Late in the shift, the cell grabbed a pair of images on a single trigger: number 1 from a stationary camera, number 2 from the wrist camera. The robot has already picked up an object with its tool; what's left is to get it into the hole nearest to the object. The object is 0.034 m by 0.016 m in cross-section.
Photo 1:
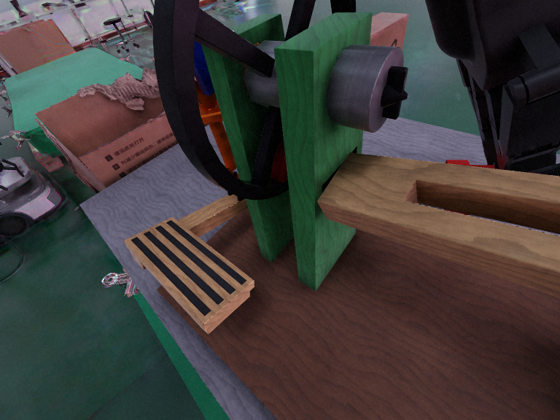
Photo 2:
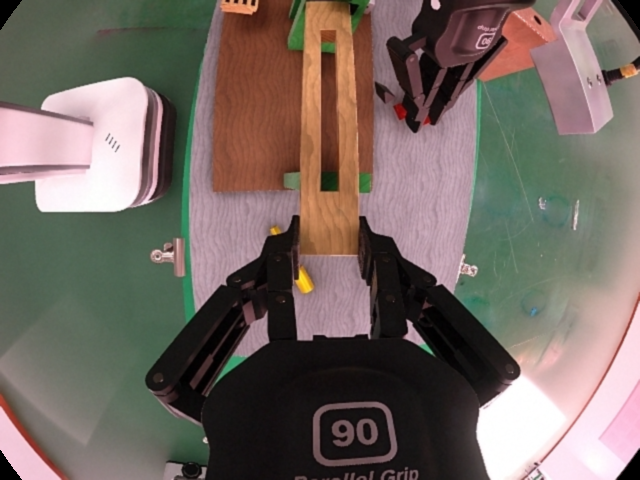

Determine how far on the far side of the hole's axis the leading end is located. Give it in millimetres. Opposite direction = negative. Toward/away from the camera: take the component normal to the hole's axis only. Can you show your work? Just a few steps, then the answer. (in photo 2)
Photo 2: leading end at [327, 7], hole at [335, 7]
Photo 1: leading end at [337, 185], hole at [340, 177]
Let g be the gap along the axis, d the offset away from photo 2's camera, and s the offset to the right in photo 2
s ≈ -6.4 mm
In photo 2 it looks 0.4 mm out along the axis: 0.8 g + 0.6 d + 0.01 s = 0.4
In photo 1 it looks 4.5 mm across the axis (down is positive): 0.52 d - 0.85 s = 4.5
Solving: g = 1.9 mm, d = -1.8 mm
Final answer: -1.8
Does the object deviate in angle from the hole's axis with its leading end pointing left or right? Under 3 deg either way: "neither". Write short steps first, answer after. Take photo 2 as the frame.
Leading end at [327, 7]
50 mm back along its center line: [328, 48]
If it were straight, that would be at [327, 56]
The difference has a component of 1.3 px right
At about 1.36 px/mm, that's 1.3 / 1.36 = 1.0 mm
Its rear end leans asin(1.0 / 50) = 1° that way, so its leading end points left
Final answer: neither
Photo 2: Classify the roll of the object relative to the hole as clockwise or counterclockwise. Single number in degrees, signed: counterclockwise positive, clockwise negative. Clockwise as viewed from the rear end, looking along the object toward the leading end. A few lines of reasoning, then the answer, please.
Across its leading end, its midline runs from [306, 7] to [348, 7]
Matched to the hole, that would run from [306, 4] to [347, 10]
So it's rolled about 12° counterclockwise
Final answer: 12
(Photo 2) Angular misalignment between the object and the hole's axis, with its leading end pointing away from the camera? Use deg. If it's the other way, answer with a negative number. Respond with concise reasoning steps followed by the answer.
If it were straight, the object would be seen about 53° from end-on
It's seen about 40° from end-on
Its rear end leans 53 - 40 = 13° towards the camera, so its leading end points away from the camera
Final answer: 13
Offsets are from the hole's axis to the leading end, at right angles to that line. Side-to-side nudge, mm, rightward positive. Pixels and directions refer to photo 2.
6.4 mm
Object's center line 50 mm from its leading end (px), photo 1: [448, 210]
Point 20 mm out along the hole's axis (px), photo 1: [376, 190]
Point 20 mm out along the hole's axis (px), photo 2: [335, 25]
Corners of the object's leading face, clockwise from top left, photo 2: [305, 1], [349, 1], [347, 14], [307, 14]
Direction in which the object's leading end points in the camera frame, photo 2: [0.00, -1.00, -0.02]
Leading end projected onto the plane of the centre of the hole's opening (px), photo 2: [327, 5]
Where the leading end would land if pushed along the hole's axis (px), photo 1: [334, 184]
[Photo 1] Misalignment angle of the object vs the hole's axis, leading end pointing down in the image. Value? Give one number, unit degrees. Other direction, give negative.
7
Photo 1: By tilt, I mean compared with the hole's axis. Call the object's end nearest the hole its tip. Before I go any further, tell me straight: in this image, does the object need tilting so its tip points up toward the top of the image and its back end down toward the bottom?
Yes
